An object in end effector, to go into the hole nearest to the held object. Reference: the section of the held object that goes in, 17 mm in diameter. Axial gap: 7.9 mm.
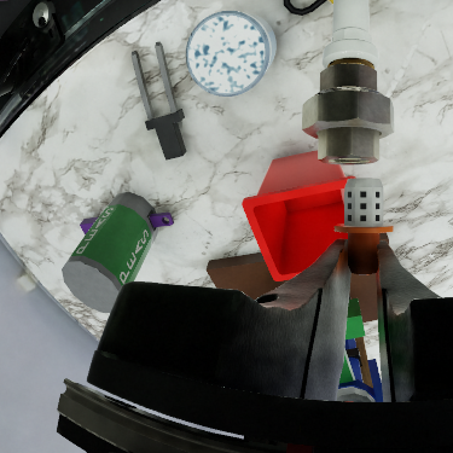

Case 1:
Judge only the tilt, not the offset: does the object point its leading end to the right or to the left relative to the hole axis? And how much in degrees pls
0.4° right
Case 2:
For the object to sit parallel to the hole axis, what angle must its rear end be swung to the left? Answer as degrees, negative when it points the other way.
-0.4
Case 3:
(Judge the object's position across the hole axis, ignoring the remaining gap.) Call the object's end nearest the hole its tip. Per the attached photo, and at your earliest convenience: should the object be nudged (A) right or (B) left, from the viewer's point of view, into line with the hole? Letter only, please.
B
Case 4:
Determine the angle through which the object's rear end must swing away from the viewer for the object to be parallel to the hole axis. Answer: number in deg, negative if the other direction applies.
-0.4
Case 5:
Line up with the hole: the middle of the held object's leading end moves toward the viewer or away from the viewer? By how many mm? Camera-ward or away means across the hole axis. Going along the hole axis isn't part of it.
Hard to tell from this view: somewhere between 9 mm toward and 9 mm away. I'd look again from closer, or from another side.
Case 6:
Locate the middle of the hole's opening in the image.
(349, 161)
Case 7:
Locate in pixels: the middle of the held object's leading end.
(364, 179)
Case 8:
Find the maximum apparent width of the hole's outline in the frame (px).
42
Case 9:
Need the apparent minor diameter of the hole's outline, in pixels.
5
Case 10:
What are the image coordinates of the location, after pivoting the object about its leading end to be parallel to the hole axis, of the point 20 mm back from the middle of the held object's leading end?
(364, 224)
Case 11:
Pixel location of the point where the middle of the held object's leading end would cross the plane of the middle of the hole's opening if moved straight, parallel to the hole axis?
(364, 161)
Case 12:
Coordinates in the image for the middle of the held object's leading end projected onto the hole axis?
(349, 179)
